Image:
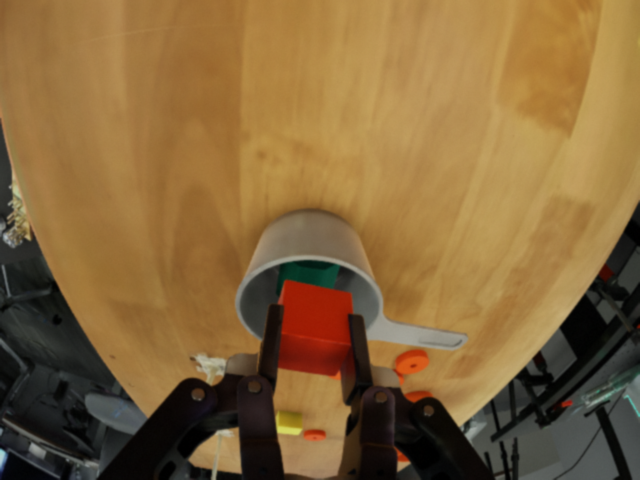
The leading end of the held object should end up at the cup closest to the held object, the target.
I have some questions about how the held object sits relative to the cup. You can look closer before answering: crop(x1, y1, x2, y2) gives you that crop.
crop(130, 120, 450, 440)
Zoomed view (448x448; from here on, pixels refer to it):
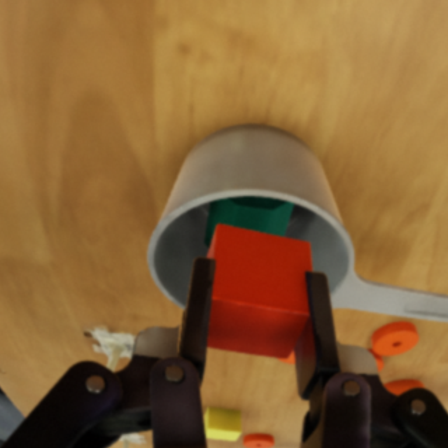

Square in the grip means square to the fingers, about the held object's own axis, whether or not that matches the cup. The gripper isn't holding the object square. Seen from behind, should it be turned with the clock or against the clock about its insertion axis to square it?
It should be turned against the clock.

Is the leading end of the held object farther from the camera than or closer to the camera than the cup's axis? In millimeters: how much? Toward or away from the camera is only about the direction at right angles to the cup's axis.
20.2 mm closer

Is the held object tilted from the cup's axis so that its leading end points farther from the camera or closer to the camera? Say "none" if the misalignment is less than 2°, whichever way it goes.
none

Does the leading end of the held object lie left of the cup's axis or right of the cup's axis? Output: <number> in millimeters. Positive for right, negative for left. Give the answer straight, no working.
1.3

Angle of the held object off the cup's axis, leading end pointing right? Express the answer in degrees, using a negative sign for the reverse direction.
0

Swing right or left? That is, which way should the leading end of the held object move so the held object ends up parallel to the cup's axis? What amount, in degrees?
0°
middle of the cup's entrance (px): [250, 271]
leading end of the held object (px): [254, 258]
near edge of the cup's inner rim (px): [251, 196]
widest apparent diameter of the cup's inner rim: 194 px
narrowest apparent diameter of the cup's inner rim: 128 px
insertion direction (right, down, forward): [-0.01, -0.58, 0.81]
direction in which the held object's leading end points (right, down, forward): [-0.01, -0.57, 0.82]
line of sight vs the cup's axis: 49°
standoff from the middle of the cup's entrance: 10.9 mm
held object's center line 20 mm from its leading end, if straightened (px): [253, 302]
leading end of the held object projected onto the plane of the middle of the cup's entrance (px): [254, 237]
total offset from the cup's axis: 20.3 mm
